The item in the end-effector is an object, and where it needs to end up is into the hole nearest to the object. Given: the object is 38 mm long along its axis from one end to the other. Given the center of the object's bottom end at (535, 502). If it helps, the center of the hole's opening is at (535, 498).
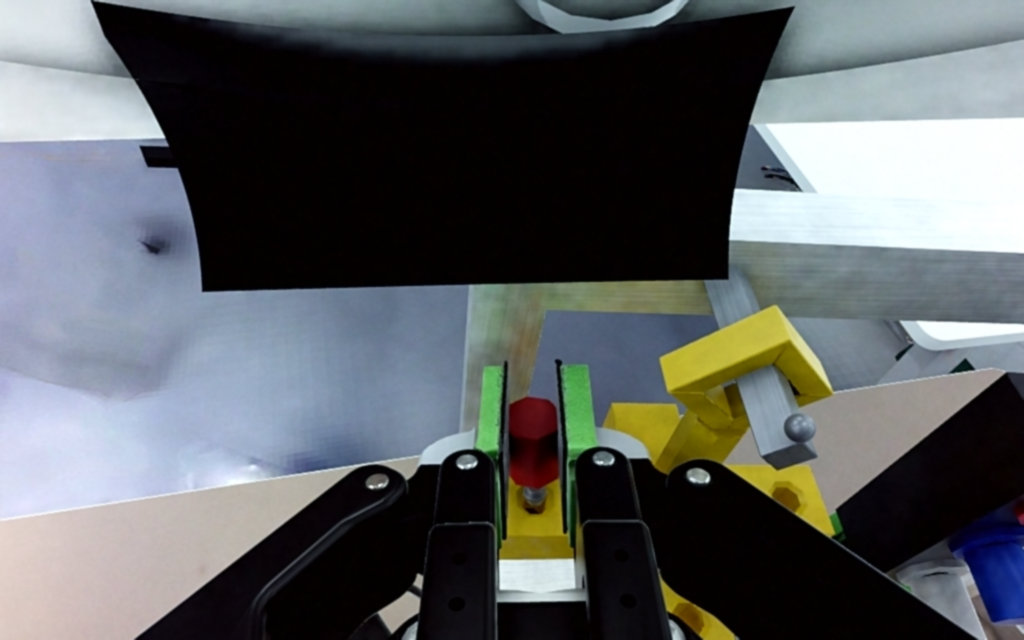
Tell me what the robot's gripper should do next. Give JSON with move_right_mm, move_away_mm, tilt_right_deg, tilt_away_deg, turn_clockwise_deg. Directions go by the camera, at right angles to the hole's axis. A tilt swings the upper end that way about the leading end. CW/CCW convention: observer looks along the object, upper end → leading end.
{"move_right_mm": -0.2, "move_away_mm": 2.1, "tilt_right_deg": 12, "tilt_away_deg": -10, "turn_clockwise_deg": 0}
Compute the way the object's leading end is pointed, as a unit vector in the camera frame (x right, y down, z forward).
[0.05, 0.79, 0.61]
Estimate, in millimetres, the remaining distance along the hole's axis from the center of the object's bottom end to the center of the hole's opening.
2.0 mm
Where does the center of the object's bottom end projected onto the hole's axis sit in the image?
(536, 495)
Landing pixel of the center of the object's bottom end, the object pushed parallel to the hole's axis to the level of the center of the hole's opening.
(534, 504)
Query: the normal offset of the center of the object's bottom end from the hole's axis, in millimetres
2.1 mm
